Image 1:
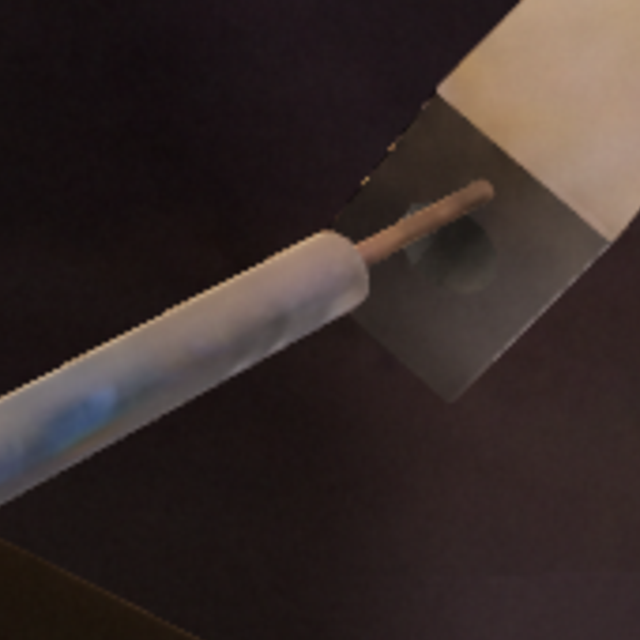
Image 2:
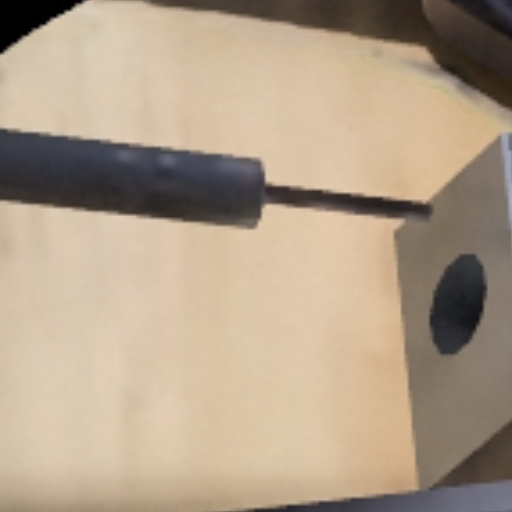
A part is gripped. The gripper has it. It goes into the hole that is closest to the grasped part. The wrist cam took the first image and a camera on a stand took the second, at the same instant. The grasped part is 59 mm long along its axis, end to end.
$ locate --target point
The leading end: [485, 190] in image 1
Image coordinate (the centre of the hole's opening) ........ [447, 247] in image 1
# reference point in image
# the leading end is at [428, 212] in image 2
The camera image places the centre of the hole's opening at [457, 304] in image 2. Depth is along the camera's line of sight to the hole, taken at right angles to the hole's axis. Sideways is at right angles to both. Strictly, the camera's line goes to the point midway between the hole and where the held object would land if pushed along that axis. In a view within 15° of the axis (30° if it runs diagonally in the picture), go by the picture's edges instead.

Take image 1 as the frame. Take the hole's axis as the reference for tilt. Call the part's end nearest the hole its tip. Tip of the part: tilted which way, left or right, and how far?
14.8° to the right

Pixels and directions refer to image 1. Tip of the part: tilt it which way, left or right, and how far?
14.8° to the left

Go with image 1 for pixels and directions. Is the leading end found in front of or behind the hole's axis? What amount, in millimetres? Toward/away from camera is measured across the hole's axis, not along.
8.7 mm in front

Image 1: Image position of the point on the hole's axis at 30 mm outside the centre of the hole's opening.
[215, 510]

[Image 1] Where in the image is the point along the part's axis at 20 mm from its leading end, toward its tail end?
[277, 301]

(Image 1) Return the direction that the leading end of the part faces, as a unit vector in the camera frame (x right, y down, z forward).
[0.75, -0.32, 0.58]

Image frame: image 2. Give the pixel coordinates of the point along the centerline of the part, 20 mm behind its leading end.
[186, 185]

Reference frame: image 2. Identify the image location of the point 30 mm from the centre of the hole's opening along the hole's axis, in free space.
[126, 210]

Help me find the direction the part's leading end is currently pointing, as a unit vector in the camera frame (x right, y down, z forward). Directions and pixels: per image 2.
[0.92, 0.10, 0.38]

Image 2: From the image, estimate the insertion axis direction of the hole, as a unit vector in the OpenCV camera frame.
[0.80, 0.23, 0.56]

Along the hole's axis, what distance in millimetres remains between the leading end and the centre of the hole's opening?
1.4 mm

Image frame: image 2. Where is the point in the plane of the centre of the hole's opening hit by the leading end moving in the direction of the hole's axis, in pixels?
[443, 217]

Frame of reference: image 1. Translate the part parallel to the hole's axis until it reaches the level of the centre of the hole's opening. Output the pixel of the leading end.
[494, 179]

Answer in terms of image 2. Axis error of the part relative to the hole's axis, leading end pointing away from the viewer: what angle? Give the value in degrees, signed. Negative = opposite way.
-11.4

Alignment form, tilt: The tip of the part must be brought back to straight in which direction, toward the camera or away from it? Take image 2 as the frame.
The tip must be brought back 11.4° away from the camera.

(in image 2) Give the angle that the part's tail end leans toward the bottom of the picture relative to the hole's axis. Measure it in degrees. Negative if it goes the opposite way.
9.4

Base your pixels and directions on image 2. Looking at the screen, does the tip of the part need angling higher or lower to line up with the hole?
Lower
